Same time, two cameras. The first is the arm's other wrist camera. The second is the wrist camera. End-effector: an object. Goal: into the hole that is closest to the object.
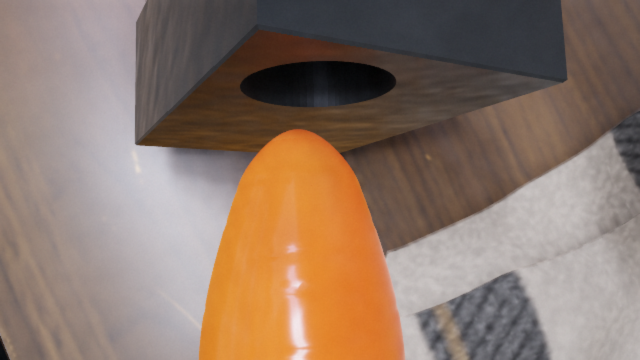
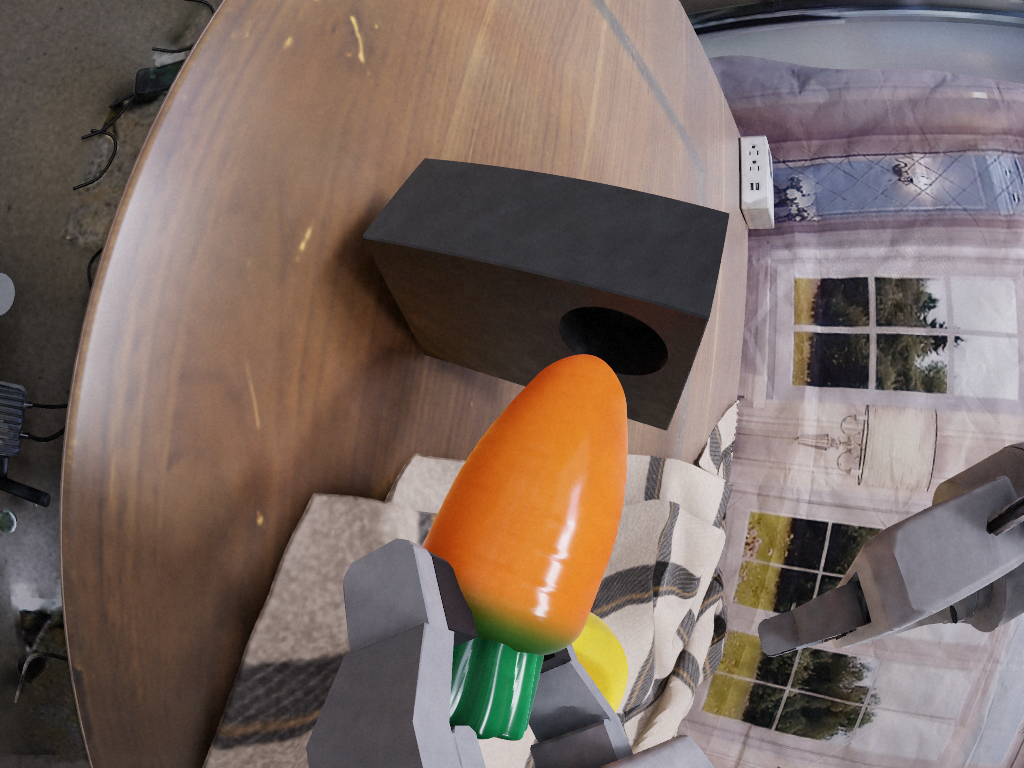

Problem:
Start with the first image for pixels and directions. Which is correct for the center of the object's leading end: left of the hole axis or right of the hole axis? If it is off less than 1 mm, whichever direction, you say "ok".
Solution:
left

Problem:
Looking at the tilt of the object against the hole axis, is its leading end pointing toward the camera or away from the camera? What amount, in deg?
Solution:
0 deg

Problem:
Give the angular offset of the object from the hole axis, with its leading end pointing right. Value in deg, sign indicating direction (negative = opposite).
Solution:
0

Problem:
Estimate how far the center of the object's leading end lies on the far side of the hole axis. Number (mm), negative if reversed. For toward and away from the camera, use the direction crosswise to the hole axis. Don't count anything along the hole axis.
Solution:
0.6

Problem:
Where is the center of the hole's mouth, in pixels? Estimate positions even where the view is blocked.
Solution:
[318, 87]

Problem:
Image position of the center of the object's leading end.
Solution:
[297, 130]

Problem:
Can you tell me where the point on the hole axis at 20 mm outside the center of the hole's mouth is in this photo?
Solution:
[321, 187]

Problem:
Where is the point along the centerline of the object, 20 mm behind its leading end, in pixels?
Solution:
[299, 232]

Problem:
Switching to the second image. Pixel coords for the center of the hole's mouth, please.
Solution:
[612, 343]

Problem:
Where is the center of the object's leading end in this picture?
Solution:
[594, 359]

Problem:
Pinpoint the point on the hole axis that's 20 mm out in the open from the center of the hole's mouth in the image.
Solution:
[588, 406]

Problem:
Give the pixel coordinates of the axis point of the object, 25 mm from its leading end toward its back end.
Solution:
[561, 445]

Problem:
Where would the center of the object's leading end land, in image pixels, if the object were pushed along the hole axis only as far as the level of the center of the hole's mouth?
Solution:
[604, 333]

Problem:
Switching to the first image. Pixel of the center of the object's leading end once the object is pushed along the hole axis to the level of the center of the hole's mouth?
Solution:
[296, 88]

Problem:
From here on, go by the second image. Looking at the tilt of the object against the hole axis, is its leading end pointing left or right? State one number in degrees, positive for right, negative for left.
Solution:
0

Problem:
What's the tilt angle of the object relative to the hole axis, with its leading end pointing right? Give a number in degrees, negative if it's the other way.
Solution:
0
